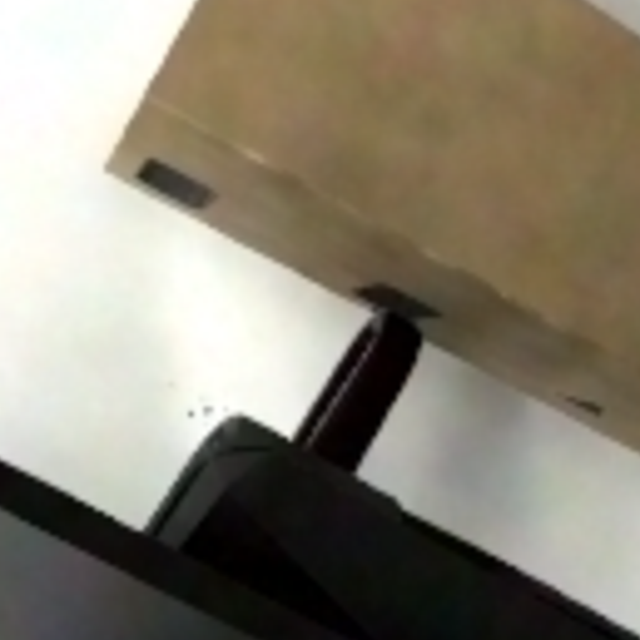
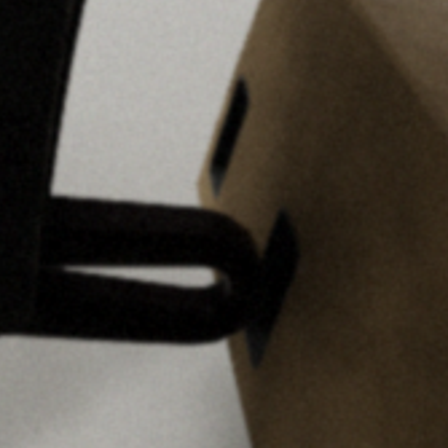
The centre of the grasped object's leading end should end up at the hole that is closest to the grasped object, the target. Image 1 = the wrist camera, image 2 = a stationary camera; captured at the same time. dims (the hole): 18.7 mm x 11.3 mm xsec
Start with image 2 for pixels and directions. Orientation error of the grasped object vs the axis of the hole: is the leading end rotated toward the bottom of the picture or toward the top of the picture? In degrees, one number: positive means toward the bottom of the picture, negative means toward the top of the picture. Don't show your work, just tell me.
-4
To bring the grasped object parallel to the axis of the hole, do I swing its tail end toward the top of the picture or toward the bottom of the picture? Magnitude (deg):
up, 4°
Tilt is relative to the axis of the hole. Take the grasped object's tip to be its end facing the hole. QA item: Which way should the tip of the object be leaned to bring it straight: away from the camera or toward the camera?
The tip should be leaned 8° away from the camera.
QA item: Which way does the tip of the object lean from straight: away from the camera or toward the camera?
The tip leans 8° toward the camera.
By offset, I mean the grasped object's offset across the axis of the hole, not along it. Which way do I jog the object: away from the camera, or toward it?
away
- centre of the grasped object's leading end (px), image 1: (404, 317)
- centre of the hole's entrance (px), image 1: (394, 303)
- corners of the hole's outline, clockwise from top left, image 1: (349, 291), (385, 283), (443, 315), (403, 320)
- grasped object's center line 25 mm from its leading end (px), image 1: (326, 447)
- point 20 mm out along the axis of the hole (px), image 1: (345, 411)
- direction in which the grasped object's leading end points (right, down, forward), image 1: [0.50, -0.85, 0.16]
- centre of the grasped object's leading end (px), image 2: (262, 281)
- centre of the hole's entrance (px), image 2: (268, 289)
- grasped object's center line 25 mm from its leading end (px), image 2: (62, 268)
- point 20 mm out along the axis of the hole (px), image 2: (116, 267)
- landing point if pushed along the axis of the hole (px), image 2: (275, 283)
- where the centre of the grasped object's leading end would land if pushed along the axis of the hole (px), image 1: (408, 307)
